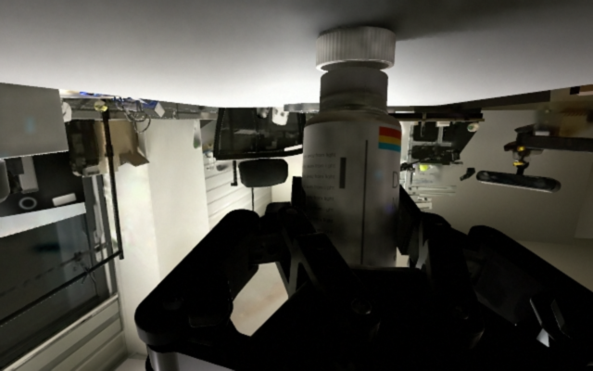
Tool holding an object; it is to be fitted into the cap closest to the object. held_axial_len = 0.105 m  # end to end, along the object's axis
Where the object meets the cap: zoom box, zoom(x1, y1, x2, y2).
zoom(180, 0, 500, 320)
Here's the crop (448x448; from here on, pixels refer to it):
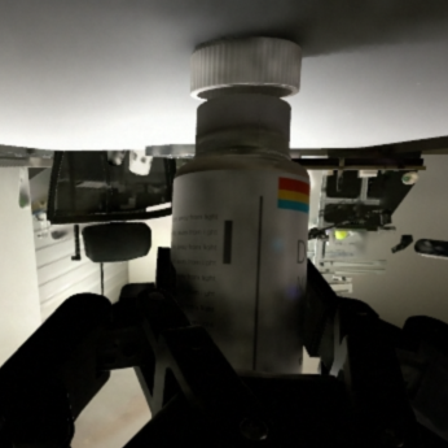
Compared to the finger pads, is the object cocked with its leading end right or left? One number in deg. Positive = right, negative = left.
-1.7
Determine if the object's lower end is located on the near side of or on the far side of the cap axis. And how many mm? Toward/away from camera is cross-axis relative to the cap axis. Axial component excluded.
Unclear from this view: somewhere between 10 mm to the near side and 2 mm to the far side. A closer look or another angle would help.
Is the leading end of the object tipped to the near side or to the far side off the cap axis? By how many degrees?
11.9° to the far side
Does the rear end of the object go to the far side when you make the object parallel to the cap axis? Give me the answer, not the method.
yes
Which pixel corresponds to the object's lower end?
(242,111)
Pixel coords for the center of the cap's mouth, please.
(243,94)
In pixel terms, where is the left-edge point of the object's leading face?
(196,112)
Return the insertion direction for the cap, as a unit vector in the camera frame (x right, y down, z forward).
[0.00, -0.98, -0.21]
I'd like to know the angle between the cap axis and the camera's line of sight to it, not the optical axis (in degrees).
80.9
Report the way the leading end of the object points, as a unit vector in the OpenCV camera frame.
[0.04, -1.00, -0.01]
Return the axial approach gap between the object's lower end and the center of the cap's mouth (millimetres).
6
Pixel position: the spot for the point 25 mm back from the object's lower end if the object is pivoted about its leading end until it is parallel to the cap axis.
(240,179)
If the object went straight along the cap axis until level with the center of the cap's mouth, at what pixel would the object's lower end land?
(243,94)
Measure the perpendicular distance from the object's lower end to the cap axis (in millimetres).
0
